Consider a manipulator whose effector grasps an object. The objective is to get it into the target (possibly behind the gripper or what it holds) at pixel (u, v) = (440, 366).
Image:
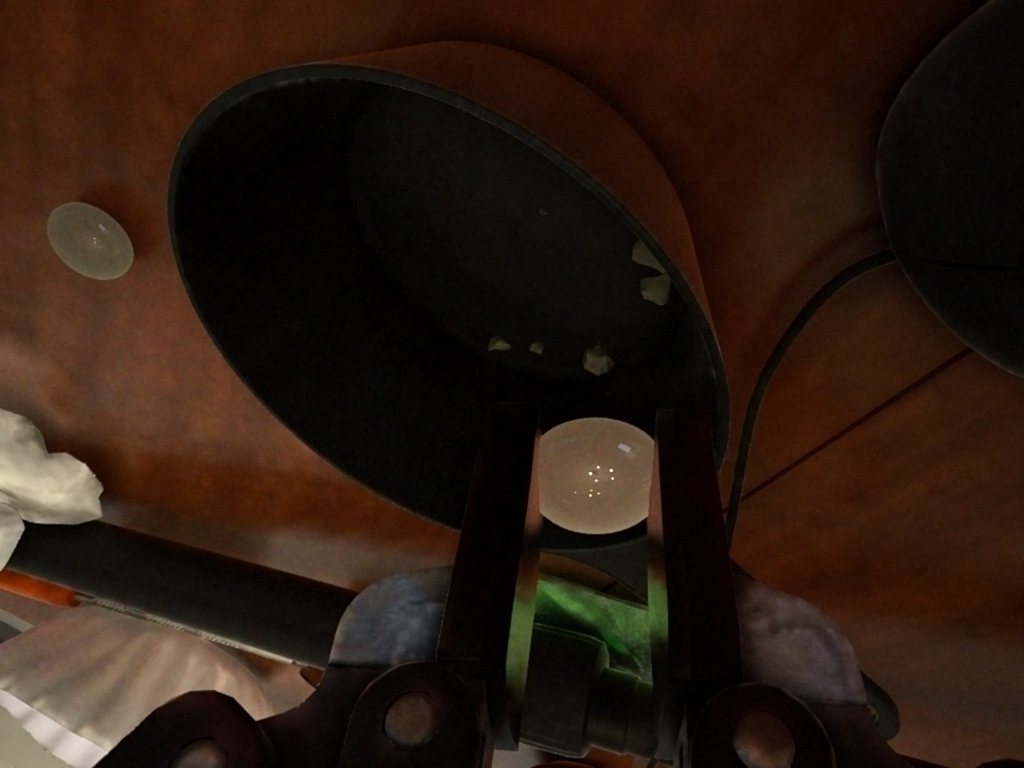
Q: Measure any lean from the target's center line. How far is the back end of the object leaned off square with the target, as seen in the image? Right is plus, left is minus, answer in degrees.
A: 11°

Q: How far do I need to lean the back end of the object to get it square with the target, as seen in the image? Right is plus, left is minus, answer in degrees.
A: -11°

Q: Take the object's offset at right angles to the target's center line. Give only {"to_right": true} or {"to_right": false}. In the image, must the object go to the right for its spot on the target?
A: {"to_right": false}

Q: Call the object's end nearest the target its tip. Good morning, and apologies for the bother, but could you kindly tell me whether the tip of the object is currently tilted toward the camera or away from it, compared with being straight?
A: Away

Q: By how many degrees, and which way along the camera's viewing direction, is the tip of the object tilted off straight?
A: 5° away from the camera
